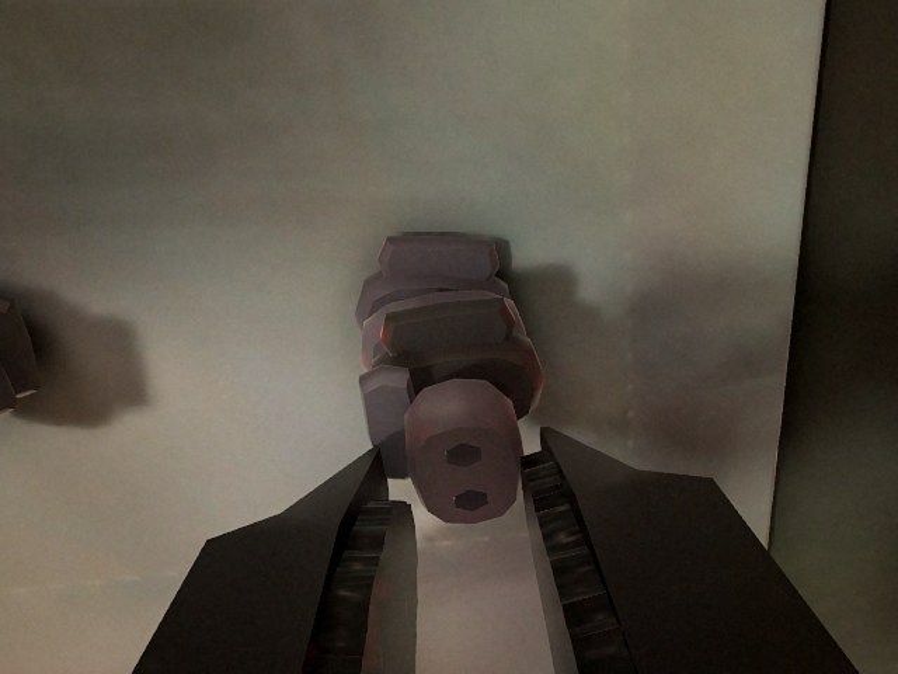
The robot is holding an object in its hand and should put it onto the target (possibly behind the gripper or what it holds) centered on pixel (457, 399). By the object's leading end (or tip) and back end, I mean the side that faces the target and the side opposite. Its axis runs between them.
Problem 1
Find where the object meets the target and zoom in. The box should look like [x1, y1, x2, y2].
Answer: [330, 260, 600, 530]
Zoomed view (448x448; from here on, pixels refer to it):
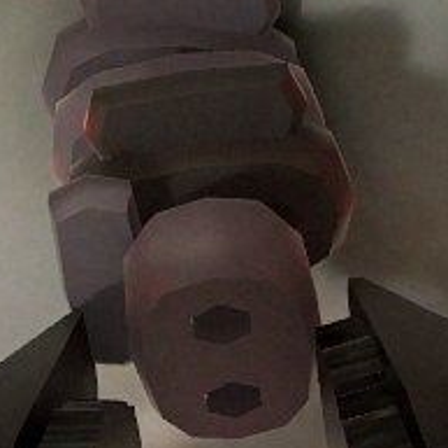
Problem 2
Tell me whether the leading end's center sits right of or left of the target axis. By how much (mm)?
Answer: Right, 0.1 mm
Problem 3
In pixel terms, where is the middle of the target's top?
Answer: (211, 232)
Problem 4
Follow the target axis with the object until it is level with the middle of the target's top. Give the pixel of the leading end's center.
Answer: (217, 263)
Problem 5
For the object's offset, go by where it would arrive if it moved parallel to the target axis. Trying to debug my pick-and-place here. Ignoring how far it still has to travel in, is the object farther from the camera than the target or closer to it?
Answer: Farther
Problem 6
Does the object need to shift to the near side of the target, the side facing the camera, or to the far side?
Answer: near
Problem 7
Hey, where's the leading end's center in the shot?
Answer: (219, 284)
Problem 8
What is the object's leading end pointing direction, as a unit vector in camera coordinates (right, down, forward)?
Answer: [-0.07, -0.70, 0.71]
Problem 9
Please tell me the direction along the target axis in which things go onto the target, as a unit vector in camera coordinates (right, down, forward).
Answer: [-0.06, -0.53, 0.85]
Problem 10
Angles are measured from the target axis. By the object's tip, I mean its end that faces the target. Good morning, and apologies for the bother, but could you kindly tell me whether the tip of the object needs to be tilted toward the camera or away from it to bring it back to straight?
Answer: Away
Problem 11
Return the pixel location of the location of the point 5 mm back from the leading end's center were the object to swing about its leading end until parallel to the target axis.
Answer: (224, 328)
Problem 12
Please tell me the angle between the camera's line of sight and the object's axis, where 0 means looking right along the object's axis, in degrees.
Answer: 51°
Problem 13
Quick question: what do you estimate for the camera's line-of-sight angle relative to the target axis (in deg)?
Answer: 36°
